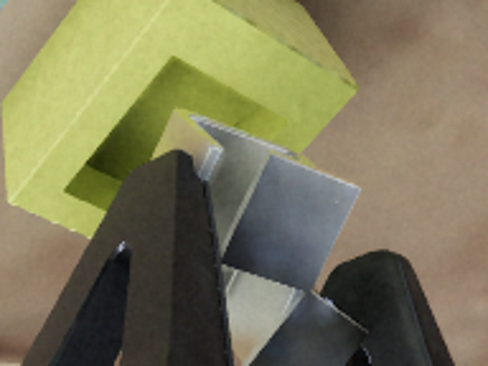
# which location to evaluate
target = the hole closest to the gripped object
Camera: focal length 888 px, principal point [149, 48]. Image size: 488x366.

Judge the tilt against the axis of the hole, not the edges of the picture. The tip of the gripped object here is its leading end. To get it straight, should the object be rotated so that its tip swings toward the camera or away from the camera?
Toward the camera
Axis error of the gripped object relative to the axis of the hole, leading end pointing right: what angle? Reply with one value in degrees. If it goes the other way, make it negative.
-12
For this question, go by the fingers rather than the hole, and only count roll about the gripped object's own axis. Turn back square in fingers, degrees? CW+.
+7°
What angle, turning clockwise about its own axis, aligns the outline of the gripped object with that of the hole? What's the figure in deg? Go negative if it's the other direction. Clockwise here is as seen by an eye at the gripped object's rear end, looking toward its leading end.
8
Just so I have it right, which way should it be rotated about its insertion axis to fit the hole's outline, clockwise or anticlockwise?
Clockwise
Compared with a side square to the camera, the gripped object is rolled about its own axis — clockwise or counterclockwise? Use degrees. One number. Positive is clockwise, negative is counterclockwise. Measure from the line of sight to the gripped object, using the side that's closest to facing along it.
-28
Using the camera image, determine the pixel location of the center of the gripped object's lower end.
[194, 215]
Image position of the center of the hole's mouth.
[176, 156]
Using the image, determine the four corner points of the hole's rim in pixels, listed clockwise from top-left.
[172, 54], [289, 121], [178, 244], [61, 191]
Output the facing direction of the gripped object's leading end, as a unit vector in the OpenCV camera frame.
[-0.32, -0.26, 0.91]
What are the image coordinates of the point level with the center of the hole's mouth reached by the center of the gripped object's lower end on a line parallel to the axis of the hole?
[174, 154]
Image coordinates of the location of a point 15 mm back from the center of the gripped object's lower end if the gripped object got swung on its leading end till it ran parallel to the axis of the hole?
[216, 281]
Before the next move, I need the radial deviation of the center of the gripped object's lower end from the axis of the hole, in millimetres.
0.6 mm
